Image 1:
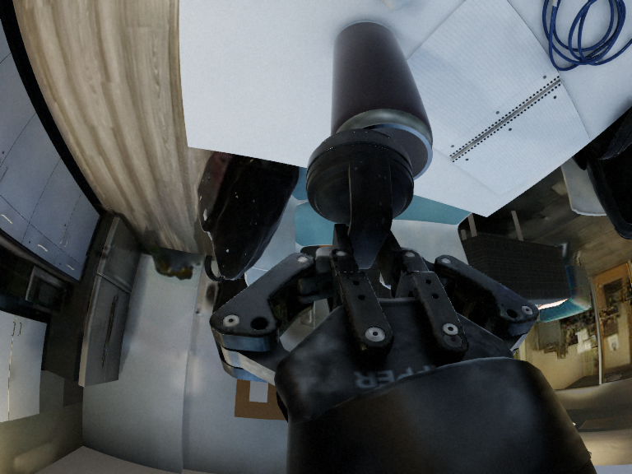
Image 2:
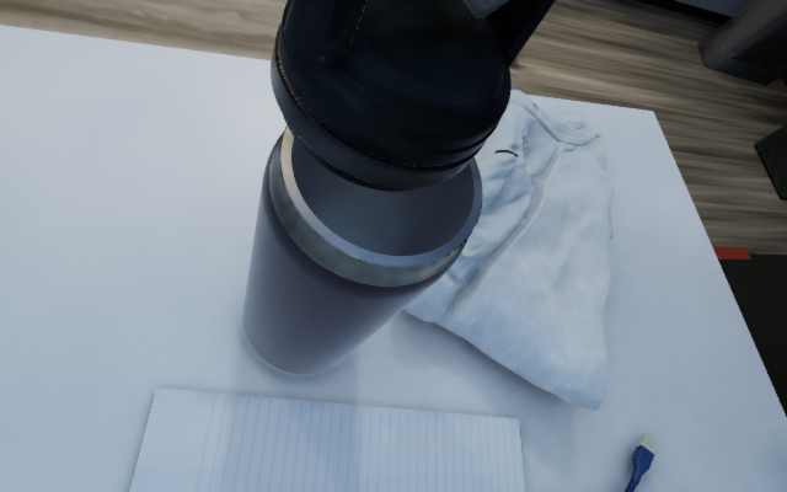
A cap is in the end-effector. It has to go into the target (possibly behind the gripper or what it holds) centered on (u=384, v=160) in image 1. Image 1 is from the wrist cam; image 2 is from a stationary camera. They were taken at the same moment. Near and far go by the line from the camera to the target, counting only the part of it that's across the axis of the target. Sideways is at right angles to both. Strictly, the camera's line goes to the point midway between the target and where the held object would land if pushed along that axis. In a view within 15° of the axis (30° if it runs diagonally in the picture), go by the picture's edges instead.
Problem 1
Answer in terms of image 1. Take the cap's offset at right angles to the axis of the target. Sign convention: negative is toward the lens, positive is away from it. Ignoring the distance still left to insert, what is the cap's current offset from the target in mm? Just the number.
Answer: -5.5
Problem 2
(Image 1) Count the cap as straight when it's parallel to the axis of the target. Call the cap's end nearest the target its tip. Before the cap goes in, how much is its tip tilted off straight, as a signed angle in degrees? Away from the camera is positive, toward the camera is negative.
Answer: +4°
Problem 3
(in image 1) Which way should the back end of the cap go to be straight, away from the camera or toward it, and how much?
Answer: Away from the camera, 4 degrees.
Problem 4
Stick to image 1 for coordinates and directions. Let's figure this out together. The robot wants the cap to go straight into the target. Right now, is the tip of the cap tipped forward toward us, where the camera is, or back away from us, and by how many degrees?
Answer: Back away from us, 4 degrees.
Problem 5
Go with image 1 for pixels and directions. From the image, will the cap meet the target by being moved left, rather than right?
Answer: No
